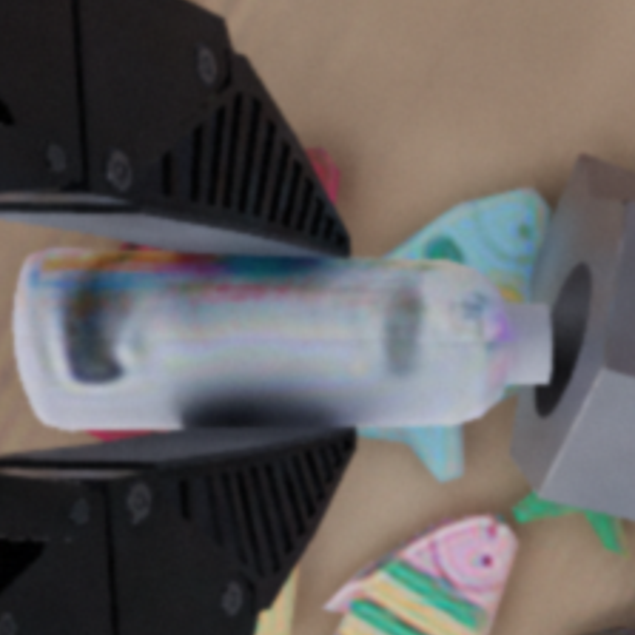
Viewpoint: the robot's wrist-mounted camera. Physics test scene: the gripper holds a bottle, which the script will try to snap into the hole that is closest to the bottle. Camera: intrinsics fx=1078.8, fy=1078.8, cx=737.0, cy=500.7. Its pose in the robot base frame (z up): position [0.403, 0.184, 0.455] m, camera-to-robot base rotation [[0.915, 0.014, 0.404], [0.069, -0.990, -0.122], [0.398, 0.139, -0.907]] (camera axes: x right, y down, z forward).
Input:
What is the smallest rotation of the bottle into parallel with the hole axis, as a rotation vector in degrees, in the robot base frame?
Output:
[1, 6, -16]
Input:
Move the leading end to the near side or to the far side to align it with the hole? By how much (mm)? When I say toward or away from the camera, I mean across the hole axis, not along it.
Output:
Can't tell exactly from this view: probably between 0 mm and 10 mm to the far side. I'd look again from closer, or from another side.
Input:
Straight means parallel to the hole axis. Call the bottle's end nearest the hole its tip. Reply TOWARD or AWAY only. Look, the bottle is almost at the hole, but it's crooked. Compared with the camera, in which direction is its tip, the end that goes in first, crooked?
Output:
TOWARD
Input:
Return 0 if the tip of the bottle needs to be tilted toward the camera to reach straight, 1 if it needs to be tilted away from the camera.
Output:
1
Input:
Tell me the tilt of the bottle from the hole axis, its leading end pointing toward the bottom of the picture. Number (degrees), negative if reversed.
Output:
-15.9
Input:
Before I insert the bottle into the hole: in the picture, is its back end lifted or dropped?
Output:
Dropped
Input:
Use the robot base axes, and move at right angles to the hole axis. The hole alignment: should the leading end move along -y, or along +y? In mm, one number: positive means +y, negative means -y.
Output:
2
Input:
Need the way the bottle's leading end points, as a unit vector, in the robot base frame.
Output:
[0.99, 0.06, 0.10]
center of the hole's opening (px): [561, 340]
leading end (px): [546, 344]
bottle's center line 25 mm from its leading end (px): [412, 343]
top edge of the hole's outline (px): [583, 261]
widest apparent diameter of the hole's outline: 161 px
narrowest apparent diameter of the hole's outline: 39 px
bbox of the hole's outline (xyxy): [534, 262, 591, 417]
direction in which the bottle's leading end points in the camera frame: [0.95, -0.04, 0.30]
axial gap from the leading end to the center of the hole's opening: 3 mm
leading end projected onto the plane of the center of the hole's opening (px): [562, 349]
